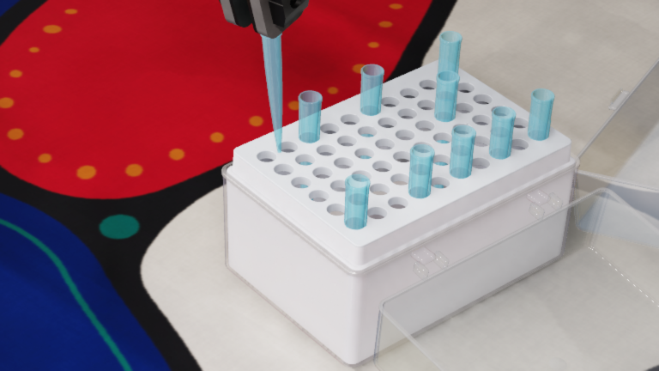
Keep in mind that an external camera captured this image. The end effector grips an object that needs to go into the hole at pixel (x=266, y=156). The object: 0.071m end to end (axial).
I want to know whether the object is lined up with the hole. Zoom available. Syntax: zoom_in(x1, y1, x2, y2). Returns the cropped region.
zoom_in(210, 80, 330, 200)
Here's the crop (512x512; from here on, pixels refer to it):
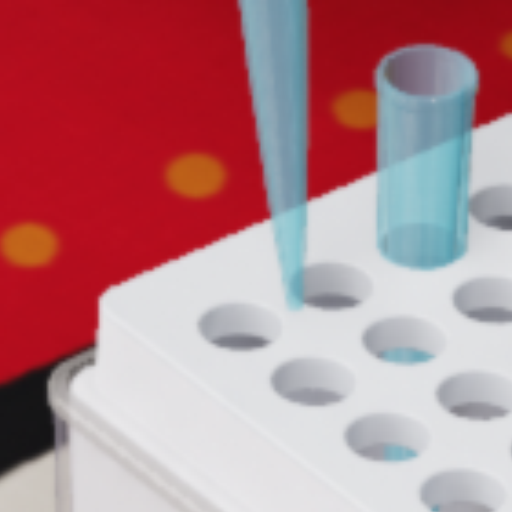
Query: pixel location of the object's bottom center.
[295, 307]
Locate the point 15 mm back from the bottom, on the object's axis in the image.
[285, 165]
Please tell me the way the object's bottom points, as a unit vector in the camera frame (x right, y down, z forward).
[0.04, 0.84, 0.54]
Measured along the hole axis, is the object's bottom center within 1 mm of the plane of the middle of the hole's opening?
yes
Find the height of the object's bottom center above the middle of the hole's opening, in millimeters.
0.3
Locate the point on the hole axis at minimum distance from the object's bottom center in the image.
[241, 322]
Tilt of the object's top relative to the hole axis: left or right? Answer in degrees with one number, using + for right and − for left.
-4
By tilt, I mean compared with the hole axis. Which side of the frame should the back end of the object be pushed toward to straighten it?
Right
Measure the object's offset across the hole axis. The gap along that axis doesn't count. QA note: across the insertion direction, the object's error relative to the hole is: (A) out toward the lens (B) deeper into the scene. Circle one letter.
B
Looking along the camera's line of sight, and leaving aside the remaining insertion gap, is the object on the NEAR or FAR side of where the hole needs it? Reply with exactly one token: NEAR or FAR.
FAR
